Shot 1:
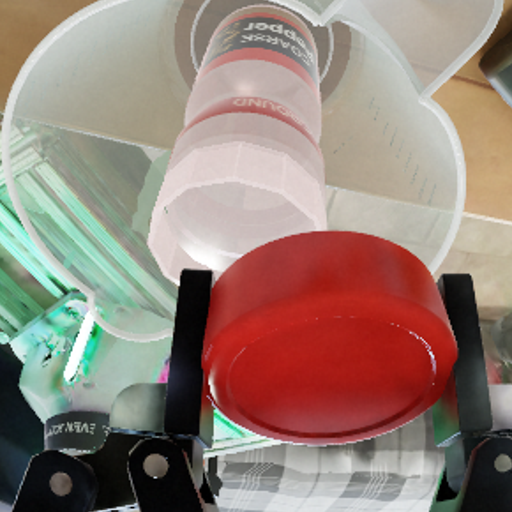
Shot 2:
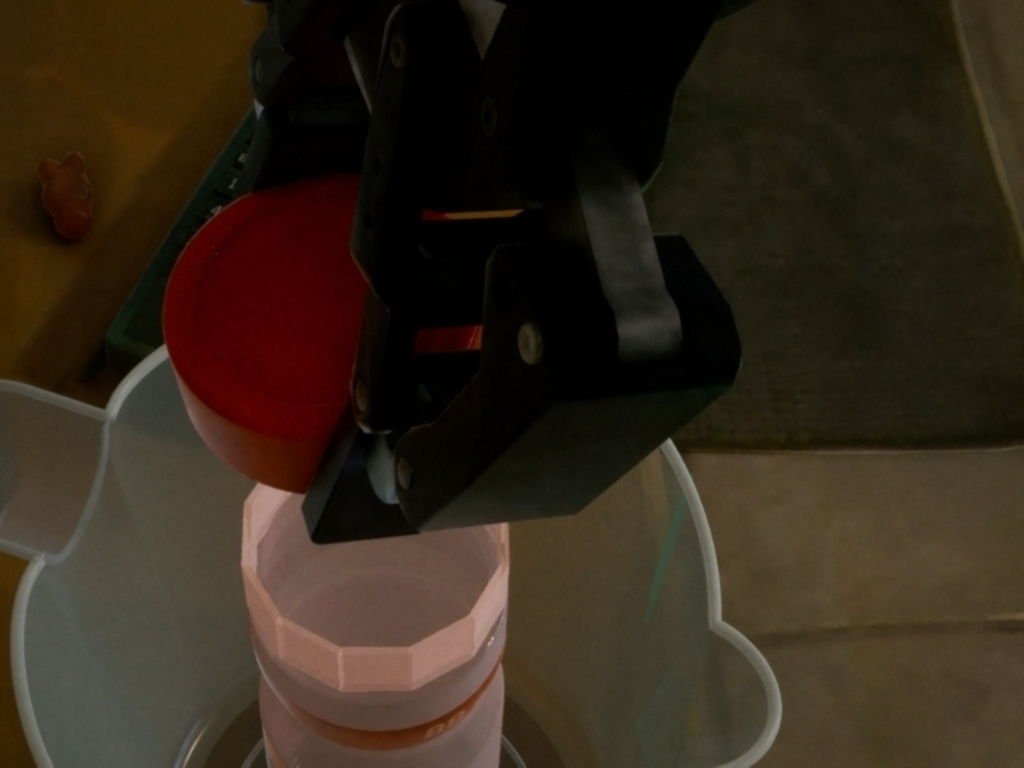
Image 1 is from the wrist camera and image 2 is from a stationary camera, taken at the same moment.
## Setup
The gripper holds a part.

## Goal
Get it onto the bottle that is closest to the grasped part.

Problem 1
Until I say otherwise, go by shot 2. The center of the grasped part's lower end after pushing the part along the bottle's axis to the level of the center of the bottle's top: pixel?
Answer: [341, 429]
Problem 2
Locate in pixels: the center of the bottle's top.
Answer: [375, 532]
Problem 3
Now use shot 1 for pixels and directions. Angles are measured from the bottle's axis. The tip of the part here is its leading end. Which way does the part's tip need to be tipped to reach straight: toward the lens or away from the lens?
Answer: Toward the lens, by 5°.
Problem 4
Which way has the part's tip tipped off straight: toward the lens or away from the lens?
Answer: Away from the lens, by 5°.
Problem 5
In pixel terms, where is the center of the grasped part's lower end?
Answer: [323, 320]
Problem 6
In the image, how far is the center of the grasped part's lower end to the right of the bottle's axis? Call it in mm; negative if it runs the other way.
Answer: +22.3
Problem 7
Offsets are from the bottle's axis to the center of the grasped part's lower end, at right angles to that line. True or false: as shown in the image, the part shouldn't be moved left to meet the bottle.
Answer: False
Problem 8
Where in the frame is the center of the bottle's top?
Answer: [236, 250]
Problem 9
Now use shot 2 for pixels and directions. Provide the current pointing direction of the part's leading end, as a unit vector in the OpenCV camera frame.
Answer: [0.06, 0.54, 0.84]
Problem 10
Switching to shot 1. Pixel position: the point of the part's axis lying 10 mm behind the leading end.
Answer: [326, 352]
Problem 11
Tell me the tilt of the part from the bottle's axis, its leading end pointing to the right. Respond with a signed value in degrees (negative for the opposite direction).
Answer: -2
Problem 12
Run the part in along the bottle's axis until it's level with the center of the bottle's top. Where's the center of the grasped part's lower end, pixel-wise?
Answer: [321, 252]
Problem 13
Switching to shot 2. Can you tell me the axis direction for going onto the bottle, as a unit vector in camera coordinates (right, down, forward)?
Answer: [-0.04, 0.54, 0.84]
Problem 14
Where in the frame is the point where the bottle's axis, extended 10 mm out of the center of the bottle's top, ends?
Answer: [374, 505]
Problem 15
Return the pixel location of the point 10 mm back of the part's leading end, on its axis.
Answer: [330, 329]
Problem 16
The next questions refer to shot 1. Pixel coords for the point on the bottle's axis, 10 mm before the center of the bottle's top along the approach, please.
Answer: [232, 278]
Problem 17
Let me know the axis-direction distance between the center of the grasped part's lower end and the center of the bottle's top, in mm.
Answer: 22.6 mm
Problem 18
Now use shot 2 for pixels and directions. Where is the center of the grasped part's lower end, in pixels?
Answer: [337, 361]
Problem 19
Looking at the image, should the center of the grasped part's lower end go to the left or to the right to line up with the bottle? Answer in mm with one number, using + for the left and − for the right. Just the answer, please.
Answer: -5.3
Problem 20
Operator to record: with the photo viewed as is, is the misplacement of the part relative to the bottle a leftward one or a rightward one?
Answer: Leftward
